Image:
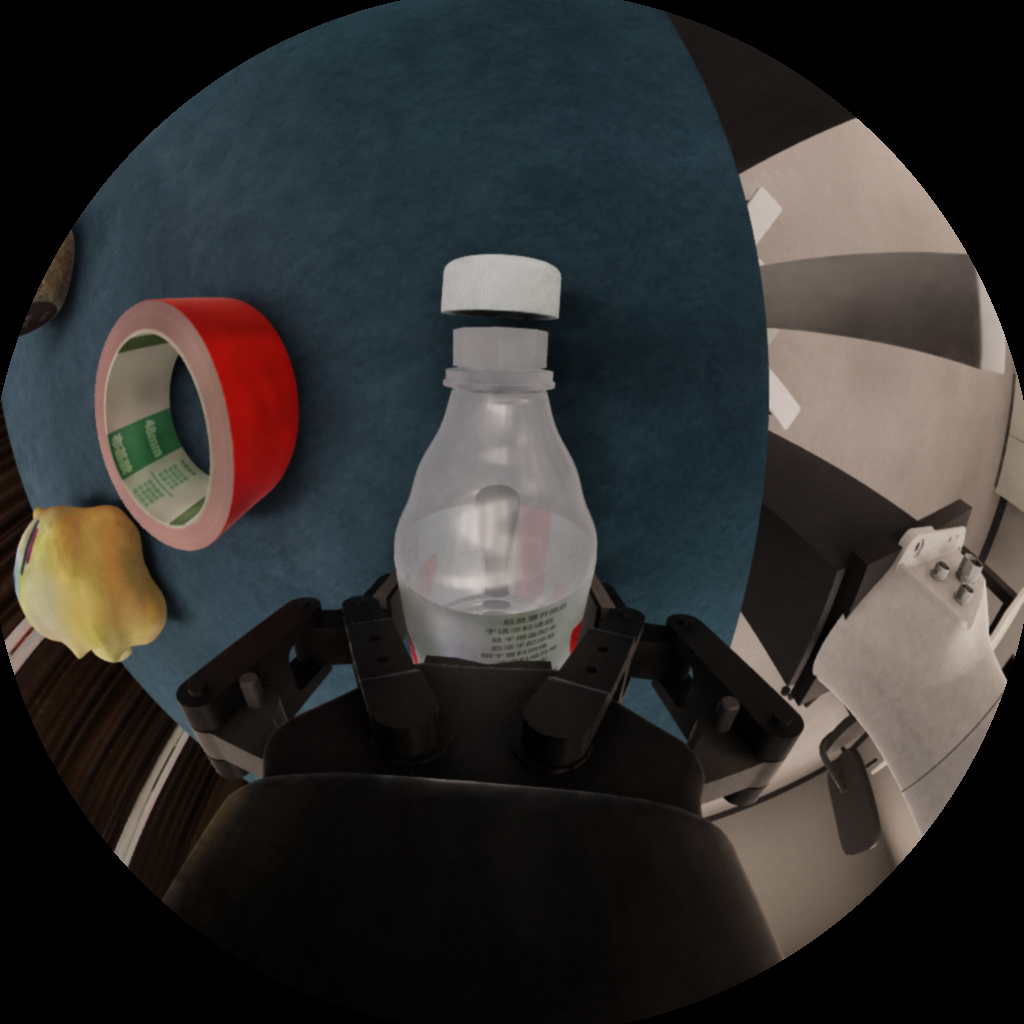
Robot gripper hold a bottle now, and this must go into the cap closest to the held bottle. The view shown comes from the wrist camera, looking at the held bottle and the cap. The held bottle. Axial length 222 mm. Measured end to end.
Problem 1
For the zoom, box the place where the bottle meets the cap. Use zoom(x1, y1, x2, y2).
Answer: zoom(270, 280, 590, 600)
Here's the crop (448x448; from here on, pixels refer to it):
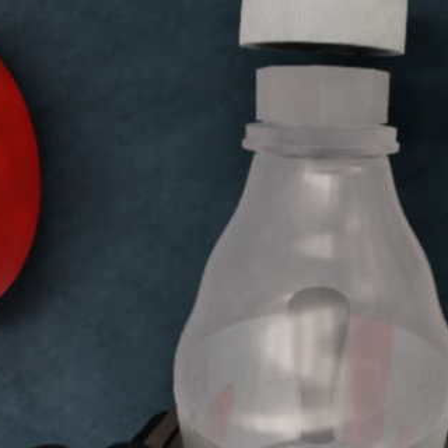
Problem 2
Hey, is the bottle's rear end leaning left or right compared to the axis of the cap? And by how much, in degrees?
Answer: 1.4° right
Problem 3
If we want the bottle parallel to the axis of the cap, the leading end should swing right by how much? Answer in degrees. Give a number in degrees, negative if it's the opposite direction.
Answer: 1.4
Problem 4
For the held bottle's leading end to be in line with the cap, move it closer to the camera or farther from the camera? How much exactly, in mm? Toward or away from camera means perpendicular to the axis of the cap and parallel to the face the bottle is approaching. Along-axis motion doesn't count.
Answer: Can't tell exactly from this view: probably between 12.0 mm closer and 6.0 mm farther. I'd look again from closer, or from another side.
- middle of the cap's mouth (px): [321, 48]
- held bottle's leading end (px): [323, 69]
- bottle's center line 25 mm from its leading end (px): [319, 188]
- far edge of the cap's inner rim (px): [321, 52]
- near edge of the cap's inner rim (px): [321, 42]
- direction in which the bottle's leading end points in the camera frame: [0.04, -0.90, -0.44]
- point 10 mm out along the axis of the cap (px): [318, 97]
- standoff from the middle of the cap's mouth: 4.2 mm
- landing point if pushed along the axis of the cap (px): [324, 48]
